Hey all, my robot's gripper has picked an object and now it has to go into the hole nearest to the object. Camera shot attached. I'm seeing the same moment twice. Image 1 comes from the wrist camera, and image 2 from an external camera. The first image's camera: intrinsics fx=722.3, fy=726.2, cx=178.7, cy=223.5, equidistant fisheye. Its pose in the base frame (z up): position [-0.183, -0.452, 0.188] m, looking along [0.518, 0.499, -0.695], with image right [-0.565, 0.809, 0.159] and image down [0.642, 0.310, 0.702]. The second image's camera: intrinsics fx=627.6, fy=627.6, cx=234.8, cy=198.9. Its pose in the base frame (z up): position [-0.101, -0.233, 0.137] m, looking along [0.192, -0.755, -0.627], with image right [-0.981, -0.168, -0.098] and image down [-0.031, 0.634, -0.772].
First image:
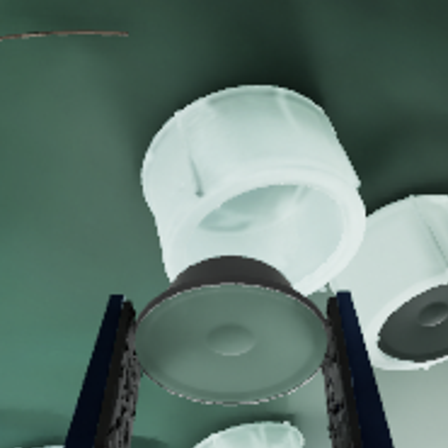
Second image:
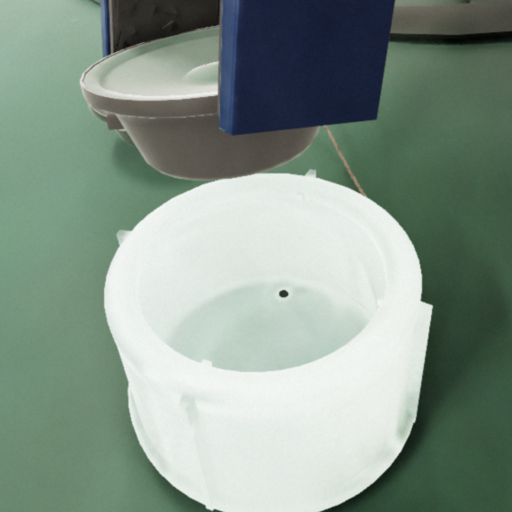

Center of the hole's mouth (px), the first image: [268, 247]
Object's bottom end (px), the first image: [230, 294]
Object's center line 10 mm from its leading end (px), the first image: [230, 322]
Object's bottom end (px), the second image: [231, 149]
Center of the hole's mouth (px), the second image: [259, 265]
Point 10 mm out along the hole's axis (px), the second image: [255, 228]
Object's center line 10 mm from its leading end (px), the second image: [224, 102]
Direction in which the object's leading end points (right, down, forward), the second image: [0.14, 0.88, 0.45]
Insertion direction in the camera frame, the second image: [0.10, 0.77, 0.63]
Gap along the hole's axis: 18.0 mm
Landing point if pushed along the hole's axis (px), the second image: [240, 217]
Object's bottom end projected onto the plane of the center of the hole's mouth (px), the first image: [218, 246]

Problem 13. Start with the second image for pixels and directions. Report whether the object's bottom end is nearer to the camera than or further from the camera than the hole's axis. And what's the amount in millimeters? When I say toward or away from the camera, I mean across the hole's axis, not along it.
15.4 mm further

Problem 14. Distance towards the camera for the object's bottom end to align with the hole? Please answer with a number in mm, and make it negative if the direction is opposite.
15.4

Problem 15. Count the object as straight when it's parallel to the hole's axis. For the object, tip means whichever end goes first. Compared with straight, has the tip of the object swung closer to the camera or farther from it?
closer

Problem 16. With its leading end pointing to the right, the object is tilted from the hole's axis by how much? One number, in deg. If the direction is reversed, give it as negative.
2

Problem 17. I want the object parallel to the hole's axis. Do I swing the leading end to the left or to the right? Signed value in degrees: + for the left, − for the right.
2
